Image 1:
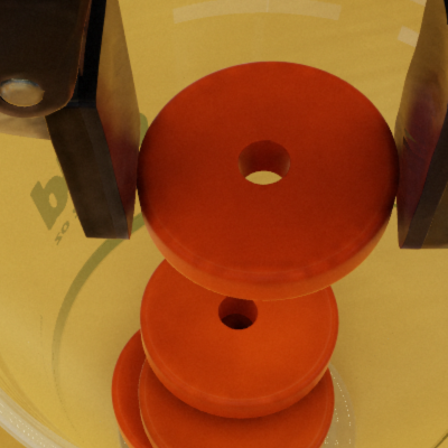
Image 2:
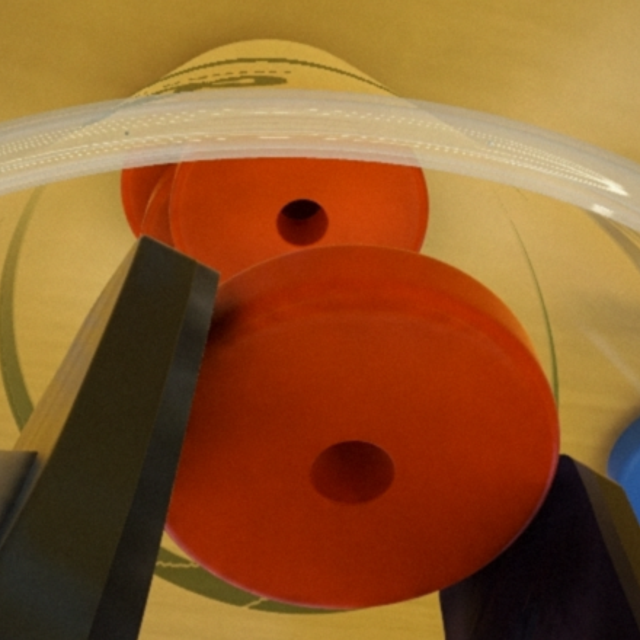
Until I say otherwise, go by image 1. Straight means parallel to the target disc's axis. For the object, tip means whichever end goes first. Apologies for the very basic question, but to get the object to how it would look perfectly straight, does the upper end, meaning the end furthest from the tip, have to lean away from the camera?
Yes

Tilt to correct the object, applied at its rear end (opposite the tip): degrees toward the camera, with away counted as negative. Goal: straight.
-2.5°

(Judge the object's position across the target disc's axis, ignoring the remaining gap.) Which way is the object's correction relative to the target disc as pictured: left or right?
Left

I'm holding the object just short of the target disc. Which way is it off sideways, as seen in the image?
Right.

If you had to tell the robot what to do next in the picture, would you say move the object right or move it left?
I'd say move it left.

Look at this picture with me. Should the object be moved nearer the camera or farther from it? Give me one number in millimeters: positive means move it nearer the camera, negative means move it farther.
+1.5 mm

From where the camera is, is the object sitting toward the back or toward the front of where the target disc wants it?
back

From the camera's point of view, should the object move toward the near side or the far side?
Toward the near side.

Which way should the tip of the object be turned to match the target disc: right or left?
Left

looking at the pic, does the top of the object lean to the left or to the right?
left

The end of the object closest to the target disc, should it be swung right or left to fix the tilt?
It should be swung left.
